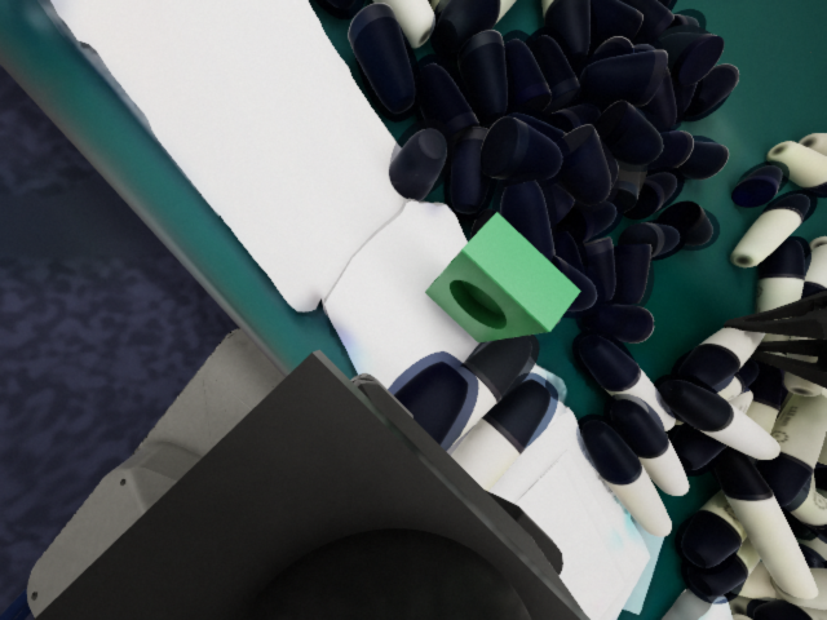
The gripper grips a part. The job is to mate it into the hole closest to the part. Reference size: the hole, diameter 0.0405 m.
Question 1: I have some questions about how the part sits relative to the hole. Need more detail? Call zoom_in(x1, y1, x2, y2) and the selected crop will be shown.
zoom_in(400, 240, 630, 470)
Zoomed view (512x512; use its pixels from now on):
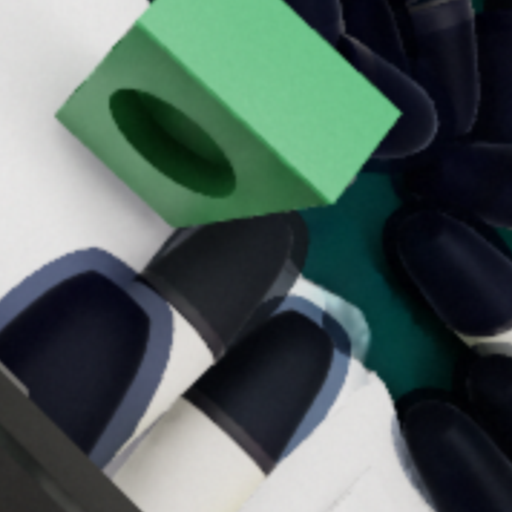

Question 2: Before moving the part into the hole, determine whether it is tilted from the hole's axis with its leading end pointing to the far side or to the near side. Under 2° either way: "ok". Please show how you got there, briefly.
If it were straight, the part would be seen about 78° from end-on
It's seen about 77° from end-on
Its tail end leans 78 - 77 = 1° to the near side, so its leading end points to the far side
Answer: ok
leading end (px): (133, 279)
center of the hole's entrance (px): (169, 144)
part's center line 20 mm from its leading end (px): (79, 344)
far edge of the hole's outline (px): (154, 167)

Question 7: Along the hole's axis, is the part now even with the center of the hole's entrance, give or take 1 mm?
no
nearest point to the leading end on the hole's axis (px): (84, 242)
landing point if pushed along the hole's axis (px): (220, 174)
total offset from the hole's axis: 15.6 mm
